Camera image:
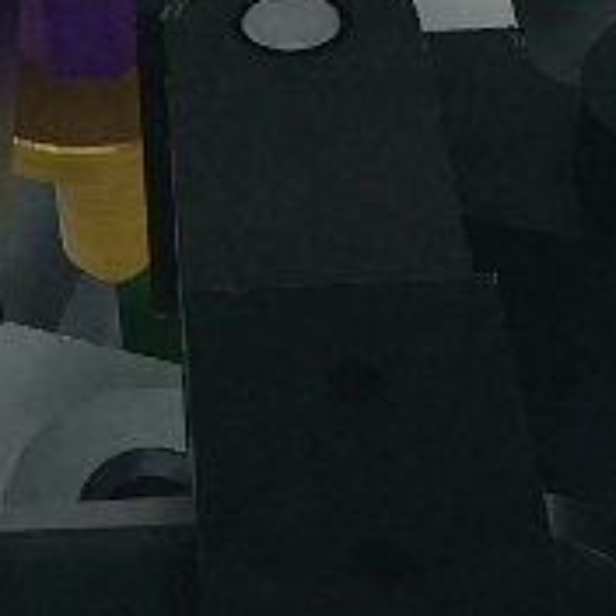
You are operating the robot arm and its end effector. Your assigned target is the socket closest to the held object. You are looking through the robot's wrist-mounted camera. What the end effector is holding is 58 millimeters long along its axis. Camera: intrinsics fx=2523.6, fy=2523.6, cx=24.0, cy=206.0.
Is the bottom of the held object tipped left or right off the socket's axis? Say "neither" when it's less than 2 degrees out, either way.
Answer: neither
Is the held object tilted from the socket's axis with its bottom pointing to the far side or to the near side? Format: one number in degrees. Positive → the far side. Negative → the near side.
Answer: +1
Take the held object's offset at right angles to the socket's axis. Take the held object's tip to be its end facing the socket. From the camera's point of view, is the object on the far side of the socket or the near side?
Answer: The far side
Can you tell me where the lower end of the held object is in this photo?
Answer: (115, 258)
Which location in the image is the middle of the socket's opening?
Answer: (149, 507)
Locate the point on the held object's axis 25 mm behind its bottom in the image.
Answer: (94, 46)
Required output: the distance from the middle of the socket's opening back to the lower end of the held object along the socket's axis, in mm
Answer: 30.3 mm
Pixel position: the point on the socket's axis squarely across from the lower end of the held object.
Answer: (126, 298)
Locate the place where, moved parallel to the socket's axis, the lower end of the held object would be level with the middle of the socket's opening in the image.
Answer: (140, 468)
